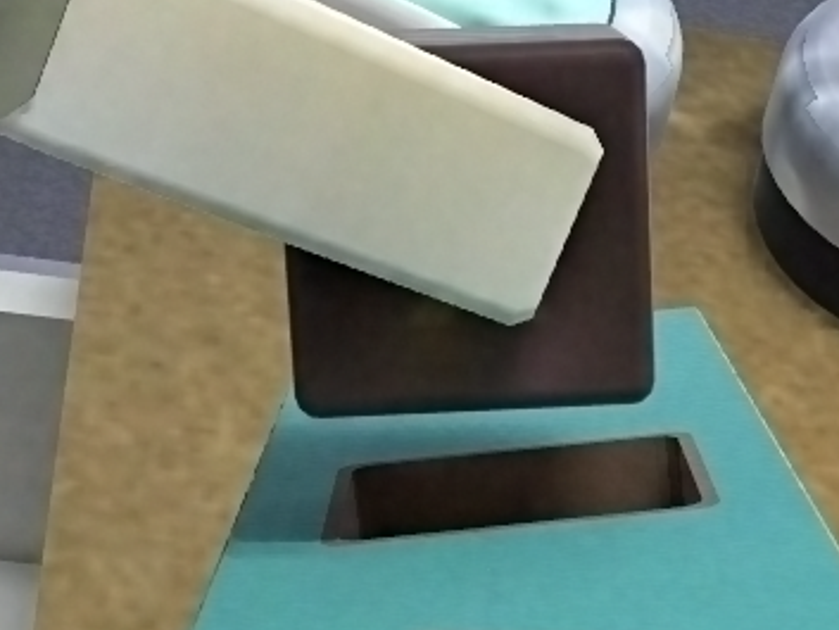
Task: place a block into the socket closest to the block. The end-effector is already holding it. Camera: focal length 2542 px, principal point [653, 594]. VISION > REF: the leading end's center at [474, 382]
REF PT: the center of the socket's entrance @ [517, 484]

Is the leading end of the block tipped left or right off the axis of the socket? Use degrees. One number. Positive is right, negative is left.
-3
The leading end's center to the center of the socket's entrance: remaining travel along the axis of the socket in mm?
12 mm
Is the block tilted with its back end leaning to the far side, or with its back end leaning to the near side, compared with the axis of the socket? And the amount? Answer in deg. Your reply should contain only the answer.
1° to the near side
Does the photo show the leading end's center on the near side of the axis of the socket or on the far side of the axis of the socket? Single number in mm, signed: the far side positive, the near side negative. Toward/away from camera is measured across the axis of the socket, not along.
-7
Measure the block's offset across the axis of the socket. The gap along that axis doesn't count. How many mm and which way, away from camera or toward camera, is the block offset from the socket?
7 mm toward the camera.
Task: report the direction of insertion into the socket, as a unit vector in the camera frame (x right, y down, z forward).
[0.09, 0.96, 0.26]
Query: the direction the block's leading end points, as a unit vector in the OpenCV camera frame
[0.03, 0.96, 0.27]
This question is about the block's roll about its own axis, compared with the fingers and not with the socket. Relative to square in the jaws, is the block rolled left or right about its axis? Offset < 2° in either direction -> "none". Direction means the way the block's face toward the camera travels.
right
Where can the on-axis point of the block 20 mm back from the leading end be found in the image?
[463, 167]
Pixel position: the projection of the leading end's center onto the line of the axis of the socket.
[505, 367]
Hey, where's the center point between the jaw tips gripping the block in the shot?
[574, 208]
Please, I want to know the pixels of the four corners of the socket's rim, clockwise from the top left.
[352, 467], [676, 434], [704, 504], [335, 542]
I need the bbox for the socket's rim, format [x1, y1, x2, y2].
[335, 434, 704, 542]
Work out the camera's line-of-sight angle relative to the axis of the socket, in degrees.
78
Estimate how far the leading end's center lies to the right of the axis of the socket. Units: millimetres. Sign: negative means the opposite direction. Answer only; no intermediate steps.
-3
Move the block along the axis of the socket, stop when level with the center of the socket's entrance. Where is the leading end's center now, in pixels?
[487, 503]
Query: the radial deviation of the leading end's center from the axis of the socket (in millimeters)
8
